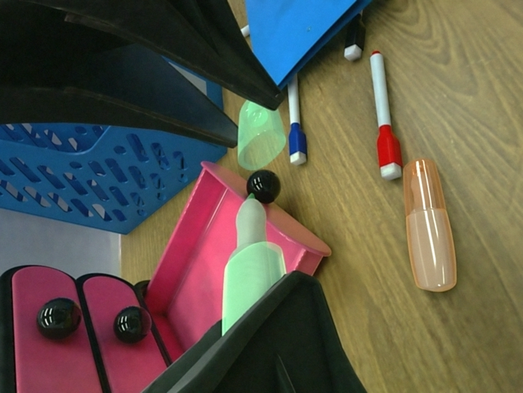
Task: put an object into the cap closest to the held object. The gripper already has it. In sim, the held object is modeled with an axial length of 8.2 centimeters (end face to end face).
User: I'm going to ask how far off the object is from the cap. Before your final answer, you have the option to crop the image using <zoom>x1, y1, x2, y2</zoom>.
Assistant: <zoom>160, 100, 350, 290</zoom>
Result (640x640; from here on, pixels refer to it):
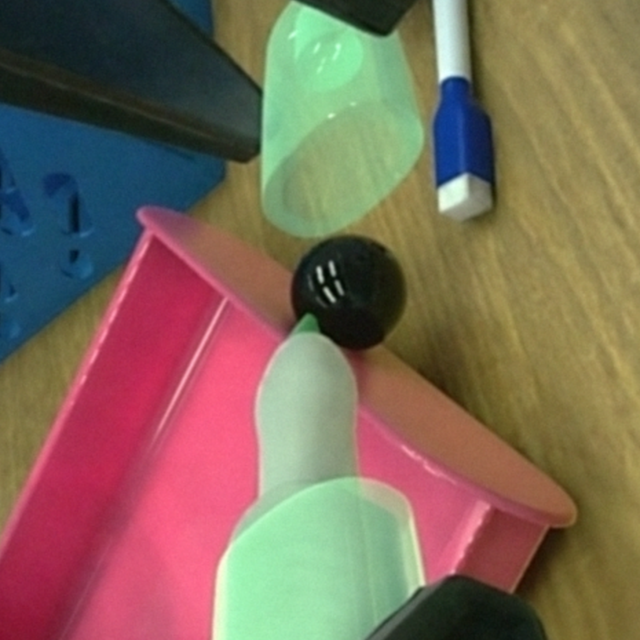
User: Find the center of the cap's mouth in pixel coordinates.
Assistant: [341, 172]
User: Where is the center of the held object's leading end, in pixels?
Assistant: [301, 322]
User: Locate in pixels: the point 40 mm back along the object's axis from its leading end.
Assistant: [314, 595]
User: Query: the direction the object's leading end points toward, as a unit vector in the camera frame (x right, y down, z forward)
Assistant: [-0.05, -0.71, 0.70]
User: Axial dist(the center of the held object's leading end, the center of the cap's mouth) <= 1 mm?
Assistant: No
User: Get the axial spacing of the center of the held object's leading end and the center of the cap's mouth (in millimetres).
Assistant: 18 mm
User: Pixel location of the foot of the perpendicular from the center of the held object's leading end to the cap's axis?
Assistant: [352, 264]
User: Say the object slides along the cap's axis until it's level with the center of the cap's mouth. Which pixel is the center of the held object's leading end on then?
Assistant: [294, 229]
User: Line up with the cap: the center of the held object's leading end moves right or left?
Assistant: Right
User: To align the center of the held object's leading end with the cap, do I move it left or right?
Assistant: Right
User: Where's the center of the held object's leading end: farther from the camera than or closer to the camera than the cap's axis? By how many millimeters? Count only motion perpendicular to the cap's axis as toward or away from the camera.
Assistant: Farther, 9 mm
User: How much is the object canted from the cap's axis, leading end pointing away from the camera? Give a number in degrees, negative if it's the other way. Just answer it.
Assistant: 0.6
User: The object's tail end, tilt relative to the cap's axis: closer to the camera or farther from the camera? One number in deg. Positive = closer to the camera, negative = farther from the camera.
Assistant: 0.6
